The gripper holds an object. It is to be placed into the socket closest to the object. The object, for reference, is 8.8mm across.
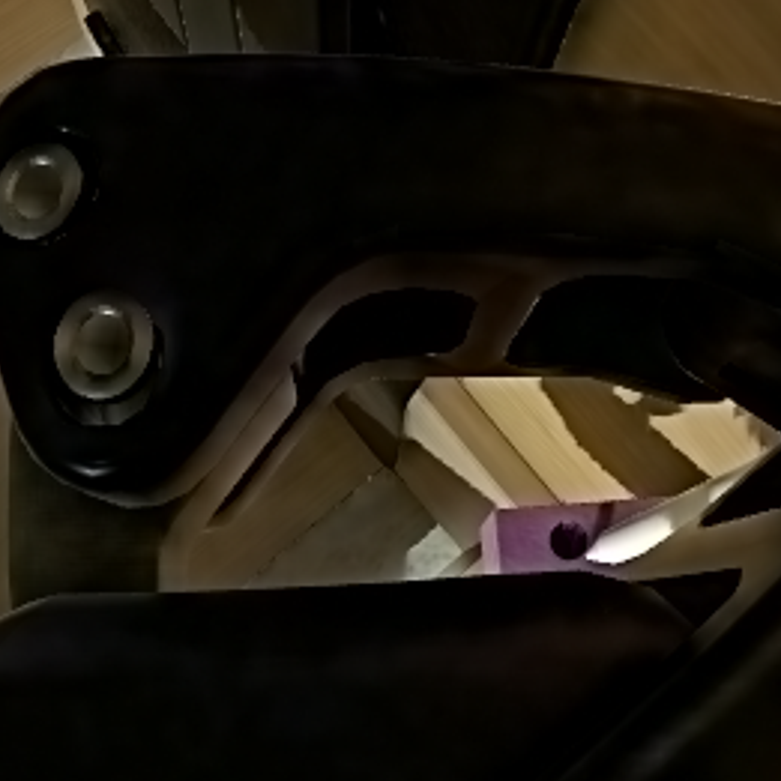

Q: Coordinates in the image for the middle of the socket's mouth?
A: x=568, y=540

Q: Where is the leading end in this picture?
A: x=587, y=556

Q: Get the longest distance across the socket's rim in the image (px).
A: 39 px

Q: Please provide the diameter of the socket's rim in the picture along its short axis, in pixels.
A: 38 px

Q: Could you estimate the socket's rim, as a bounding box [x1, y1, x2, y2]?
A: [549, 521, 588, 560]

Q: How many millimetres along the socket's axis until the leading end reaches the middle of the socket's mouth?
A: Unclear from nearly end-on: roughly 0 to 15 mm. A side view would help.

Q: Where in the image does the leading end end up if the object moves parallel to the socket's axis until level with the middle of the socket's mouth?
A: x=585, y=557

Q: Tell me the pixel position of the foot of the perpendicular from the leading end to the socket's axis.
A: x=570, y=539

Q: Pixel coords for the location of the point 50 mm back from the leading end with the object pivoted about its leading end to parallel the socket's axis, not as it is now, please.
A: x=640, y=534

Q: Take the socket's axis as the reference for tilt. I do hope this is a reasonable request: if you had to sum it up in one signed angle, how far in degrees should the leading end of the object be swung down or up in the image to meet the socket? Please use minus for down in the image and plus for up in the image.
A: +4.1°

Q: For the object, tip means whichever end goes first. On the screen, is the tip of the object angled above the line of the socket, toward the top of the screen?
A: No

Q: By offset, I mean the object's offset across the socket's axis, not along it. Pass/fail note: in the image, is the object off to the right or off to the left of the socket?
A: Off to the right

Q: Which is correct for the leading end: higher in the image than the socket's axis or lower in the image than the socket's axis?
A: lower

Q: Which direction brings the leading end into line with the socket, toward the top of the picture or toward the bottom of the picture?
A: up

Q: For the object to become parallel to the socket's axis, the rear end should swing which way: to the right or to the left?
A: left

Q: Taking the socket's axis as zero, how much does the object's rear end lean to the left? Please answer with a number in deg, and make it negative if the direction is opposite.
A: -9.2

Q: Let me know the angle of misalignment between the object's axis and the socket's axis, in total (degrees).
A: 10.1 degrees
